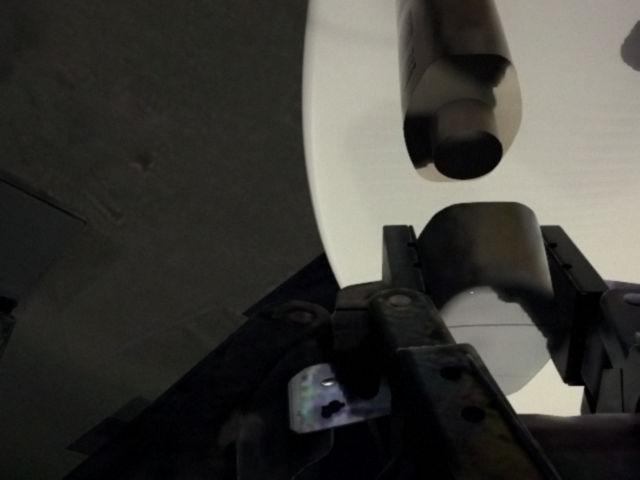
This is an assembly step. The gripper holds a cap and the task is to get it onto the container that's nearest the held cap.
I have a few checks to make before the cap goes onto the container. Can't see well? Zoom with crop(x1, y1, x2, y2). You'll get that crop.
crop(310, 80, 640, 410)
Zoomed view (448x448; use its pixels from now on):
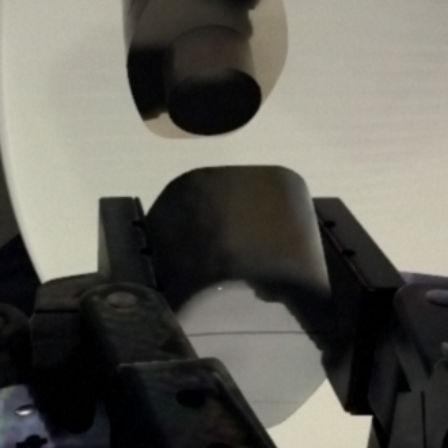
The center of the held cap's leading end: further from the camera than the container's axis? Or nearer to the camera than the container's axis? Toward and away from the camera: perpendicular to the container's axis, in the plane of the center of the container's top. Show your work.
Leading end at (221, 254), container at (215, 103)
Gap along the axis ≈ 33.2 mm
Pushed straight on, it lands at (200, 120)
Its miss has a component of 14.8 px further from the camera
Scale that way ≈ 3.63 px/mm
Offset = 14.8 / 3.63 = 4.1 mm
Answer: further
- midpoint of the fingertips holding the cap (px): (212, 249)
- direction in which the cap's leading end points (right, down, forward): [0.01, -0.76, 0.65]
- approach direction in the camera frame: [0.02, -0.77, 0.64]
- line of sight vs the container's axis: 44 degrees
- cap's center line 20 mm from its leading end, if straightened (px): (237, 353)
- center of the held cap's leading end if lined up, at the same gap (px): (238, 237)
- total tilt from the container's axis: 1 degree
